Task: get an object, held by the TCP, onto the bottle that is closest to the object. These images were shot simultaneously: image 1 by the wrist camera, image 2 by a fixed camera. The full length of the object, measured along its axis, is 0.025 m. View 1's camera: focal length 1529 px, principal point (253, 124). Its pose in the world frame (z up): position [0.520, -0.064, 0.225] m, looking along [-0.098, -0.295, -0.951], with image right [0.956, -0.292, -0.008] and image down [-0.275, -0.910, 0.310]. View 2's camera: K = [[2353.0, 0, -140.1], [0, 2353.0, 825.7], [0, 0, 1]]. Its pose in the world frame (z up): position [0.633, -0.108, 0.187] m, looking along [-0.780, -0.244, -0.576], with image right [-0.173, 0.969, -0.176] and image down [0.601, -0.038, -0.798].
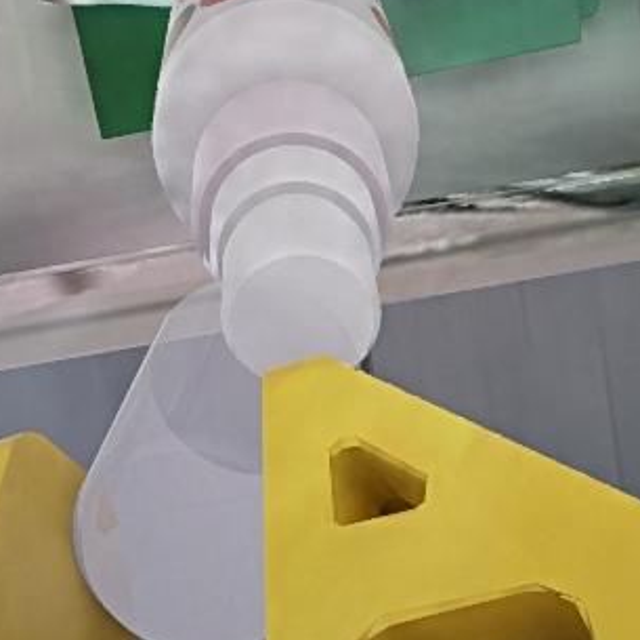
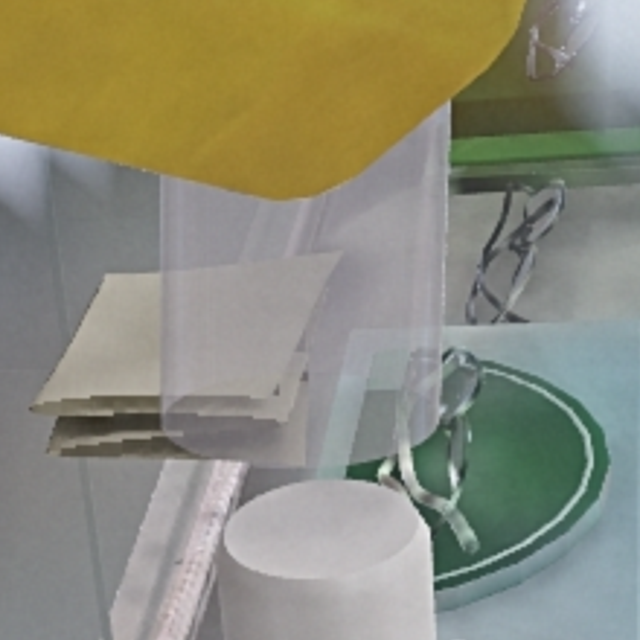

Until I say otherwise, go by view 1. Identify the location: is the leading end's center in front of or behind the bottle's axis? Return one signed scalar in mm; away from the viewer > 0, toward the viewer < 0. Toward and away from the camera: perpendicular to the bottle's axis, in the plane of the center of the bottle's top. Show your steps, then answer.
View 1: leading end at (254, 377), bottle at (300, 322)
View 2: leading end at (299, 418), bottle at (320, 525)
Let g be the gap along the axis, d the offset away from view 1's camera, and s the offset to the right in view 1
s ≈ -3.6 mm
In view 1 it looks 4.0 mm out along the axis: 0.43 g + 0.9 d + 0.03 s = 4.0
In view 2 it looks 6.5 mm out along the axis: 0.87 g + 0.16 d - 0.47 s = 6.5
Solving: g = 5.1 mm, d = 2.1 mm
Answer: 2.1
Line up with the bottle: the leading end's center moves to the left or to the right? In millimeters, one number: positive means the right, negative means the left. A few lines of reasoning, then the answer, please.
Leading end at (254, 377), bottle at (300, 322)
Gap along the axis ≈ 5.1 mm
Pushed straight on, it lands at (255, 347)
Its miss has a component of 45.8 px to the left
Scale that way ≈ 12.64 px/mm
Offset = 45.8 / 12.64 = 3.6 mm
Answer: 3.6
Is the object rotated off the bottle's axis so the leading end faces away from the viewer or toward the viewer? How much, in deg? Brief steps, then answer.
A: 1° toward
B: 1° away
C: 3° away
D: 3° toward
Leading end at (254, 377)
20 mm back along its center line: (208, 512)
If it were straight, that would be at (252, 525)
The difference has a component of 11.8 px toward the viewer
At about 13.72 px/mm, that's 11.8 / 13.72 = 0.9 mm
Its back end leans asin(0.9 / 20) = 3° that way, so its leading end points away from the viewer
Answer: C
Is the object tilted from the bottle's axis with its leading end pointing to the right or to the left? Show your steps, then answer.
Leading end at (254, 377)
20 mm back along its center line: (208, 512)
If it were straight, that would be at (252, 525)
The difference has a component of 44.2 px to the left
At about 15.69 px/mm, that's 44.2 / 15.69 = 2.8 mm
Its back end leans asin(2.8 / 20) = 8° that way, so its leading end points to the right
Answer: Right
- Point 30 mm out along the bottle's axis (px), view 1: (311, 539)
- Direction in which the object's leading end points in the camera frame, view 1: [0.15, -0.27, 0.95]
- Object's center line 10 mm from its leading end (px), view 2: (301, 253)
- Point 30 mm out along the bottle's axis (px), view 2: (284, 26)
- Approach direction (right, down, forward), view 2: [0.18, 0.80, 0.58]
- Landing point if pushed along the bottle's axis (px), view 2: (304, 493)
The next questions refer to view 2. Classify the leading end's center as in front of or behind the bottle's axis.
Behind
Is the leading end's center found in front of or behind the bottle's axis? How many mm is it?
4.1 mm behind
